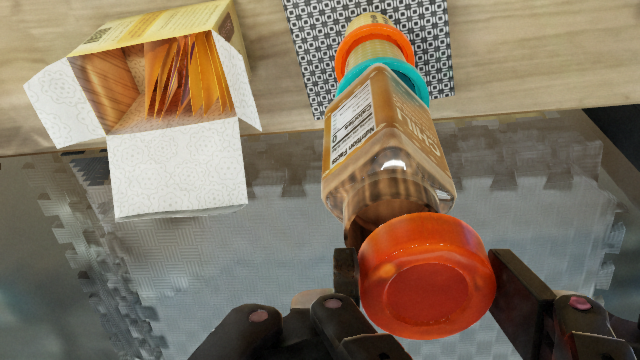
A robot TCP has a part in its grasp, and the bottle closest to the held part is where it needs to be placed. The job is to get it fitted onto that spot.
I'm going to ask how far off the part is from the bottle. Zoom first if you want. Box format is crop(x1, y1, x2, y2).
crop(290, 140, 510, 360)
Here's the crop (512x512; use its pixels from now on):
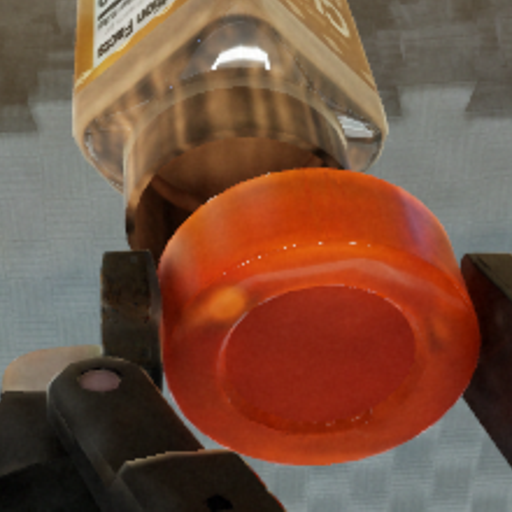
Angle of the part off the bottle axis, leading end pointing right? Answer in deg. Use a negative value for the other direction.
-2
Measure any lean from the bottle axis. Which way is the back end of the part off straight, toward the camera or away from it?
Toward the camera, by 2°.
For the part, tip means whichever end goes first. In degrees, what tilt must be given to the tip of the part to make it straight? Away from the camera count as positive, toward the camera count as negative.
-2°
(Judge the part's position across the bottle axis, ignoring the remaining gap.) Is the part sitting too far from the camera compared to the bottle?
Yes
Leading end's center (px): [303, 287]
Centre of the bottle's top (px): [241, 224]
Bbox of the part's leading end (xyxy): [154, 166, 453, 392]
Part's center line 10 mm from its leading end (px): [314, 335]
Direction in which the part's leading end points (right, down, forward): [0.01, -0.54, 0.84]
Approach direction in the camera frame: [0.03, -0.56, 0.82]
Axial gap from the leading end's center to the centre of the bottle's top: 12.9 mm
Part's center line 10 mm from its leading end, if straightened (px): [312, 337]
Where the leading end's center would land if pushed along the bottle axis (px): [291, 229]
